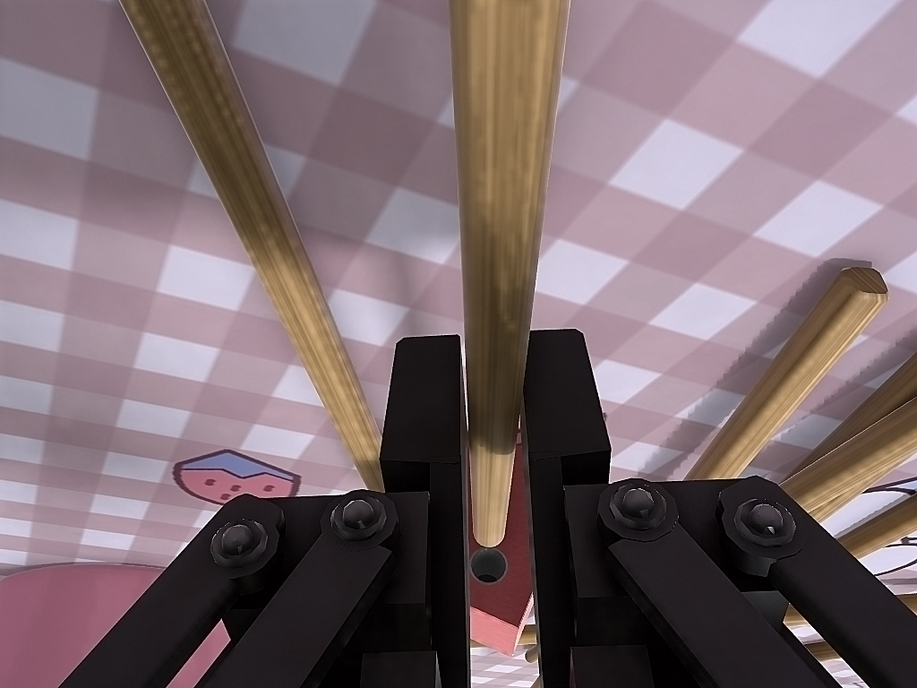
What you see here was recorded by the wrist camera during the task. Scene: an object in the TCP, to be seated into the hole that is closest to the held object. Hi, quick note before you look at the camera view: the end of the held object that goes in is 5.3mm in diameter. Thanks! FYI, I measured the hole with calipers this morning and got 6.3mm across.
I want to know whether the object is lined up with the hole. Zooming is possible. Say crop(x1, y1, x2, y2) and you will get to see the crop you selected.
crop(380, 420, 590, 630)
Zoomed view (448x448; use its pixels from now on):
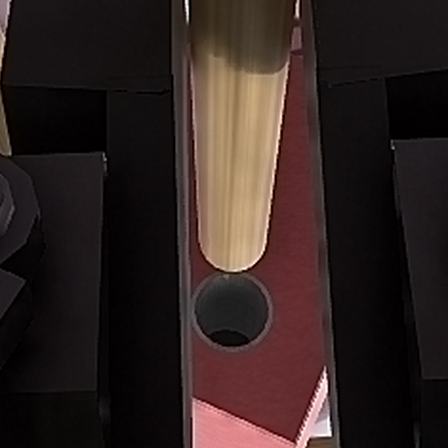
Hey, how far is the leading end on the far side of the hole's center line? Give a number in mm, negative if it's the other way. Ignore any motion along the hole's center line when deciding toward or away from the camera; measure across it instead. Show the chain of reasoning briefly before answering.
Leading end at (232, 243), hole at (231, 310)
Gap along the axis ≈ 17.2 mm
Pushed straight in, it lands at (226, 313)
Its miss has a component of 4.1 px nearer to the camera
Scale that way ≈ 11.44 px/mm
Offset = 4.1 / 11.44 = 0.4 mm
Answer: -0.4
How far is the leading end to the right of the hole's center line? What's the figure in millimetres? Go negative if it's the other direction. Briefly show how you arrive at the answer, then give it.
Leading end at (232, 243), hole at (231, 310)
Gap along the axis ≈ 17.2 mm
Pushed straight in, it lands at (226, 313)
Its miss has a component of 4.8 px to the left
Scale that way ≈ 11.61 px/mm
Offset = 4.8 / 11.61 = 0.4 mm
Answer: -0.4
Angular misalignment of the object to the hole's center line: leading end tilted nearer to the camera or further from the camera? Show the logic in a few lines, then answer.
If it were straight, the object would be seen about 20° from end-on
It's seen about 15° from end-on
Its tail end leans 20 - 15 = 5° nearer to the camera, so its leading end points further from the camera
Answer: further
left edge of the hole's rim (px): (194, 306)
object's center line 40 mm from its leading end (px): (239, 59)
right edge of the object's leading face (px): (265, 246)
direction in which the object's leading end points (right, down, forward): [0.02, 0.47, 0.88]
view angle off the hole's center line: 18°
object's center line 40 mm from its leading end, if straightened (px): (252, 4)
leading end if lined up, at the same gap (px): (238, 239)
